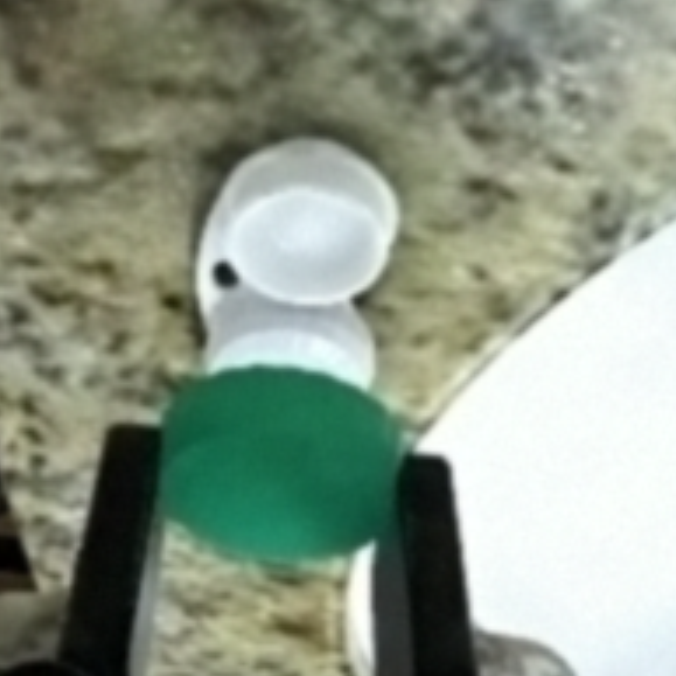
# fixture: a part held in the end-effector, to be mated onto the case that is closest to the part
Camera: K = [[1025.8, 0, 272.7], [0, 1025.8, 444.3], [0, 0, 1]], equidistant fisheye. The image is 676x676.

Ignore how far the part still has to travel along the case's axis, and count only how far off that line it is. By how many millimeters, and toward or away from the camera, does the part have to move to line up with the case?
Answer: 8.3 mm away from the camera.
